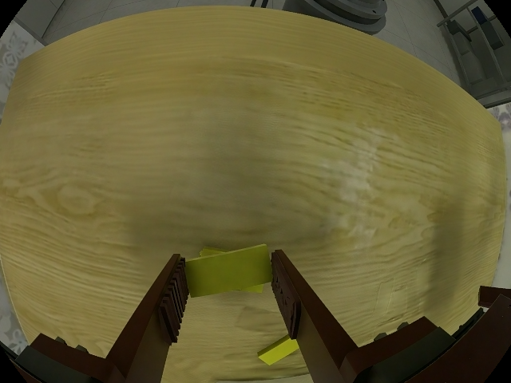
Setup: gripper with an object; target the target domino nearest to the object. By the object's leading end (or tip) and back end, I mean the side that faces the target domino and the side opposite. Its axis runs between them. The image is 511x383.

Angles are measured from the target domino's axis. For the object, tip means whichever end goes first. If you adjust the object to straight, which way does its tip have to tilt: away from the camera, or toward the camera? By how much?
Toward the camera, 9 degrees
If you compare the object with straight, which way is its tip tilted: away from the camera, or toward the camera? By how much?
Away from the camera, 9 degrees
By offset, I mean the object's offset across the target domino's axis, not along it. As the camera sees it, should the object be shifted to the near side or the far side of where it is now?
the far side
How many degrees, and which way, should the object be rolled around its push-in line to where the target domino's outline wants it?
21° clockwise.
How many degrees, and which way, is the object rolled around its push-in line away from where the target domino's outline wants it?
21° counterclockwise.
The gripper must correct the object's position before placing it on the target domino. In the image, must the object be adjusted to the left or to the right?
To the right
